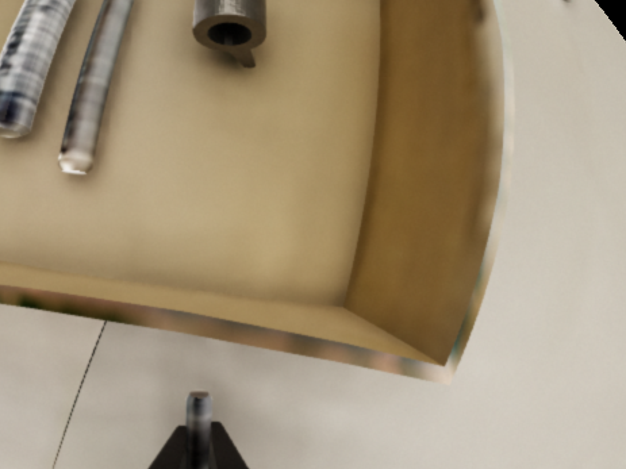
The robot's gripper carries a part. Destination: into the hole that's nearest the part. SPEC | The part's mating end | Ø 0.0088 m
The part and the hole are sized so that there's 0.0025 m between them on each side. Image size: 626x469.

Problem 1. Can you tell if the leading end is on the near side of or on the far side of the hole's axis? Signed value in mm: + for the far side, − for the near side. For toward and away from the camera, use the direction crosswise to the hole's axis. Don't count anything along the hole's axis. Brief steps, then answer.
Leading end at (199, 393), hole at (229, 34)
Gap along the axis ≈ 114.6 mm
Pushed straight in, it lands at (213, 33)
Its miss has a component of 0.5 px to the near side
Scale that way ≈ 1.66 px/mm
Offset = 0.5 / 1.66 = 0.3 mm
=> -0.3
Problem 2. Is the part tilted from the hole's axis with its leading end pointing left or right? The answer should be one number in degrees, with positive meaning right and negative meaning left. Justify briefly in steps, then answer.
Leading end at (199, 393)
20 mm back along its center line: (197, 445)
If it were straight, that would be at (197, 447)
The difference has a component of 0.1 px right
At about 2.99 px/mm, that's 0.1 / 2.99 = 0.0 mm
Its tail end leans asin(0.0 / 20) = 0° that way
=> 0
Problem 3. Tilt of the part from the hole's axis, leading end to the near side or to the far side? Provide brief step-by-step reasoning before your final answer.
If it were straight, the part would be seen about 114° from end-on
It's seen about 118° from end-on
Its tail end leans 118 - 114 = 4° to the far side, so its leading end points to the near side
=> near side
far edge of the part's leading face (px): (199, 388)
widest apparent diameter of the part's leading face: 25 px
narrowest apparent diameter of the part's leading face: 12 px
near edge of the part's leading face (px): (198, 399)
